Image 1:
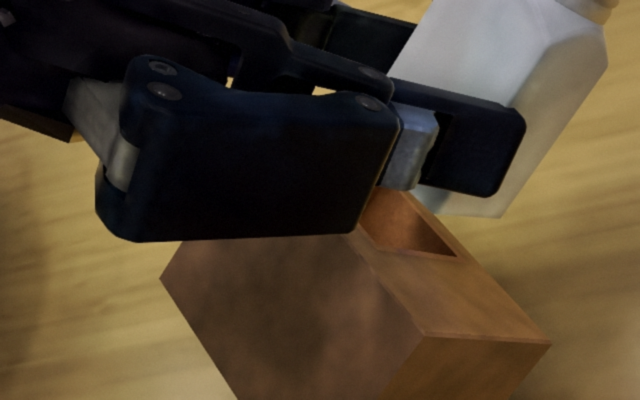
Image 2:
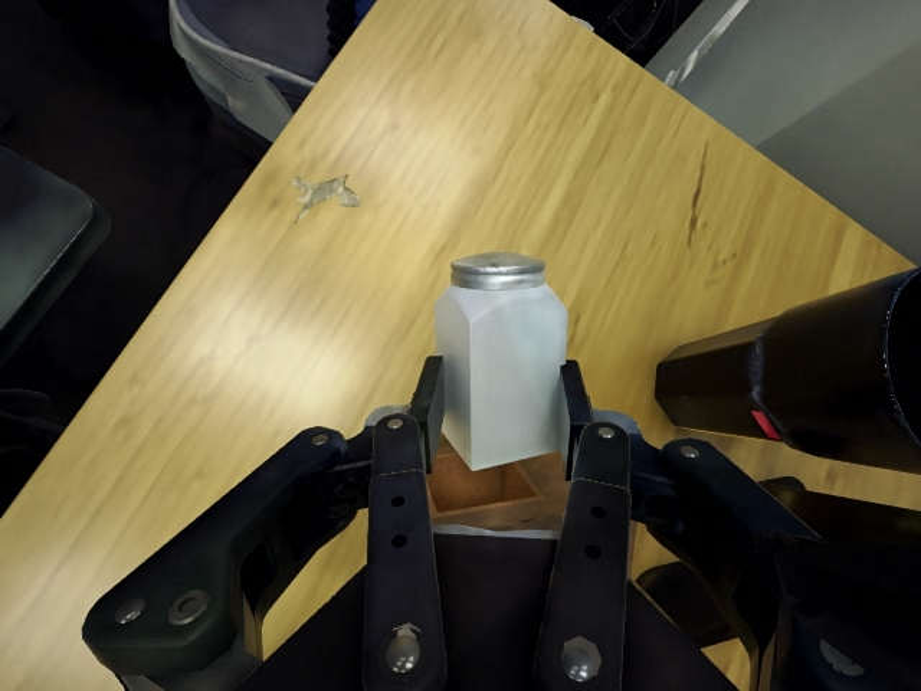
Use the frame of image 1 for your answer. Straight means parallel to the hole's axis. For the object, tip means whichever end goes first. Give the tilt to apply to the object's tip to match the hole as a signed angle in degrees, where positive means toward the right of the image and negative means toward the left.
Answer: -2°
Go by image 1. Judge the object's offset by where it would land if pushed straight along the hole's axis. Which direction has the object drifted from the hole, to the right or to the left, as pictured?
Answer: It has drifted to the right.
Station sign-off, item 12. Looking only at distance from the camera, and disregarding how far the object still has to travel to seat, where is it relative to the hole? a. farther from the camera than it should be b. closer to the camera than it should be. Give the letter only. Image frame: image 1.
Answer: b
